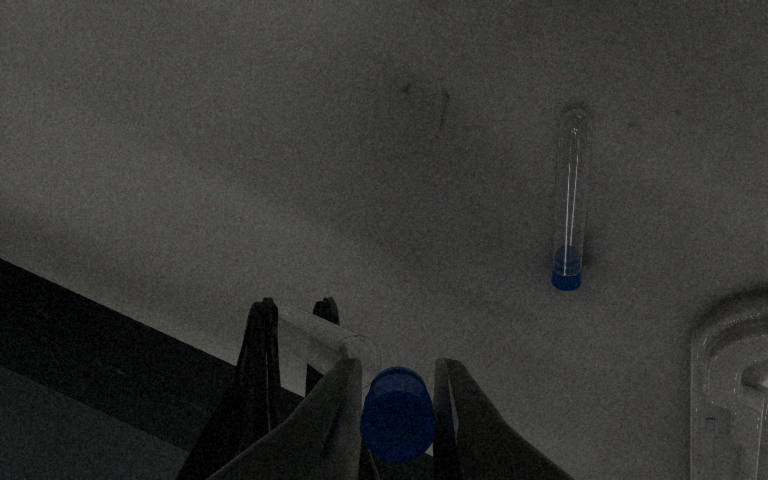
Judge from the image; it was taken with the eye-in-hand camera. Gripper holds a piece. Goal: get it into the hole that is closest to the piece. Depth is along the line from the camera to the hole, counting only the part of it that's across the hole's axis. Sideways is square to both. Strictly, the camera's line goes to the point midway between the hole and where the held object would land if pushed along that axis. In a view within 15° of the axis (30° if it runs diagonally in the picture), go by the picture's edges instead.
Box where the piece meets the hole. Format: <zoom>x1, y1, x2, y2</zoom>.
<zoom>330, 280, 530, 480</zoom>
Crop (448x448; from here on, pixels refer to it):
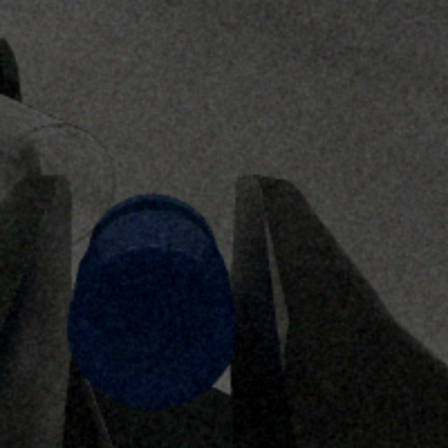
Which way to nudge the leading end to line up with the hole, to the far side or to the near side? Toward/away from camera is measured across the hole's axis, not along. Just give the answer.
near side
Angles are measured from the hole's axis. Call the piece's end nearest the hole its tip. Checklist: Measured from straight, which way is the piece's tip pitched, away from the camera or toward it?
The tip is pitched 14° away from the camera.
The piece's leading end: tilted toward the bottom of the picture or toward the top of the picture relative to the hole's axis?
up
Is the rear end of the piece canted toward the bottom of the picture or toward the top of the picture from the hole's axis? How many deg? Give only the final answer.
18 deg down
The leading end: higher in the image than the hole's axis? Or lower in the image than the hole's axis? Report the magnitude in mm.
0.5 mm lower
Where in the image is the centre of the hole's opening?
(56, 187)
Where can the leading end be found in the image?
(152, 249)
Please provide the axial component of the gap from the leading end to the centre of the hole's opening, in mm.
19.0
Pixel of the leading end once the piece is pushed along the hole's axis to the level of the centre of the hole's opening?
(81, 207)
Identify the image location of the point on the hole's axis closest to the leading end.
(125, 227)
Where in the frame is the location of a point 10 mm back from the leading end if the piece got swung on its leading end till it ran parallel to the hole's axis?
(198, 276)
